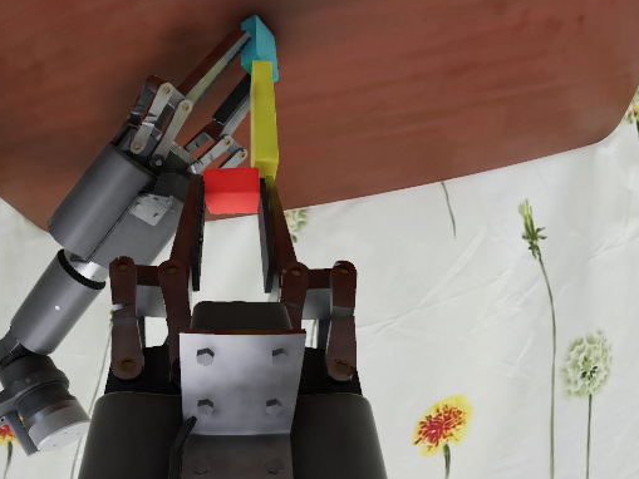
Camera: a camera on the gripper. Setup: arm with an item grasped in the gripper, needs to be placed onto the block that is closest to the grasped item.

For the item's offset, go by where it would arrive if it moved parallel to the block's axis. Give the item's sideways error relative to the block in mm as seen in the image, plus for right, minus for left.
-17.3 mm
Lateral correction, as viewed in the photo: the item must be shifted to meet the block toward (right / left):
Right
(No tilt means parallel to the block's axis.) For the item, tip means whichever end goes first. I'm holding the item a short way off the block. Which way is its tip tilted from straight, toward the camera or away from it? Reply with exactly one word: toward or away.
toward
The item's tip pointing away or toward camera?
toward
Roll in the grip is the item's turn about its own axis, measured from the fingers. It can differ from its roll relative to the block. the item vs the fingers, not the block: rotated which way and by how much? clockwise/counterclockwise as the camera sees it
counterclockwise, 7°
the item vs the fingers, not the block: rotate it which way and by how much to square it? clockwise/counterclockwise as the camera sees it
clockwise, 7°
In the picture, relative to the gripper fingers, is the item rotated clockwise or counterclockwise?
It's rotated counterclockwise.
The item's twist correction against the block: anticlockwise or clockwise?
The twist correction is clockwise.
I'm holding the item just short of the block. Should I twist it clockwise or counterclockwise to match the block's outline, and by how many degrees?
Clockwise, 7 degrees.
